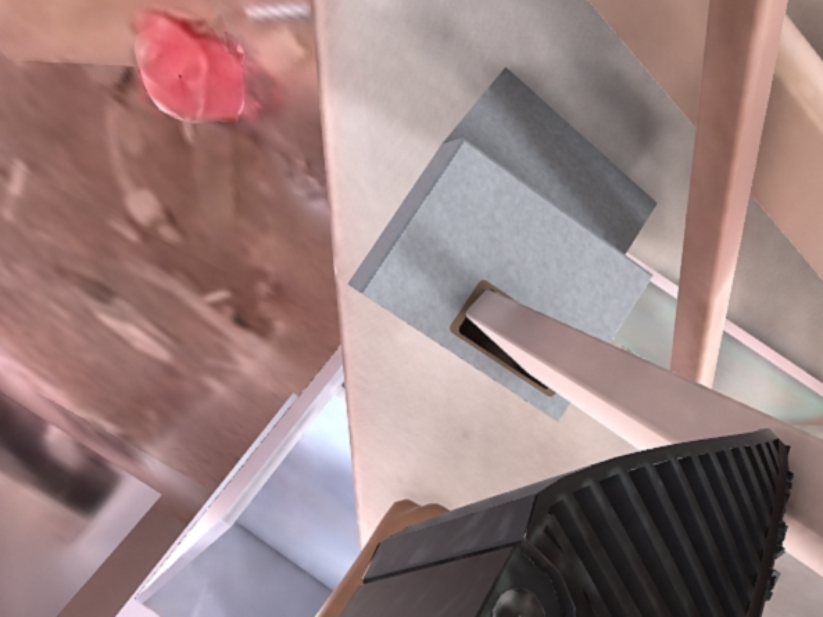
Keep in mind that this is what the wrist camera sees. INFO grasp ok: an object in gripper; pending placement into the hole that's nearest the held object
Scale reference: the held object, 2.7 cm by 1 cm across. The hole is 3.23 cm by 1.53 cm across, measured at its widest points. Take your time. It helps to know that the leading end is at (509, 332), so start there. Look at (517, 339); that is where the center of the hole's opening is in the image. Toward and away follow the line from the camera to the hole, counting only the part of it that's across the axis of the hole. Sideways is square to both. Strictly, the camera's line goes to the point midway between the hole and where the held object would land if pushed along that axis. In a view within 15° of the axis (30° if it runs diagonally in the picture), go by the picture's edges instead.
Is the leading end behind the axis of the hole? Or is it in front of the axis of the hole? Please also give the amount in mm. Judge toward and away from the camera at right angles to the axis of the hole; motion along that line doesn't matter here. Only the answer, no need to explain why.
in front, 3.3 mm
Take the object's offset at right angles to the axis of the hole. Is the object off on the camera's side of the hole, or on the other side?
the camera's side
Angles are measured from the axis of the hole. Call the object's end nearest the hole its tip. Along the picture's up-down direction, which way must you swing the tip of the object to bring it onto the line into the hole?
Downward
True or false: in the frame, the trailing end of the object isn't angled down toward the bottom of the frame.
False
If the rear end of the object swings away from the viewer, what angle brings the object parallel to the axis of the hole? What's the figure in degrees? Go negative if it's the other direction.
0
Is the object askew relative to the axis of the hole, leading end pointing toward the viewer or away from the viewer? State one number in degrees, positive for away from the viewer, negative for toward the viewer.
0
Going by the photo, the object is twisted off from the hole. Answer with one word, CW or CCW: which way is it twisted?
CW
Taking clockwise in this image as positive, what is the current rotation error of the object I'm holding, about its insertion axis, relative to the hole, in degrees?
+9°
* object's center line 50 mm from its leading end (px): (557, 360)
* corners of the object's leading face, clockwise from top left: (487, 287), (554, 350), (531, 376), (463, 313)
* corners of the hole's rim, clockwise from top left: (486, 285), (576, 346), (547, 391), (456, 331)
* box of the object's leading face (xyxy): [463, 287, 554, 376]
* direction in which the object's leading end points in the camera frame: [-0.25, -0.10, 0.96]
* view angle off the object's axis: 15°
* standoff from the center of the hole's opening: 1.3 mm
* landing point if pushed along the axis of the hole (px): (508, 331)
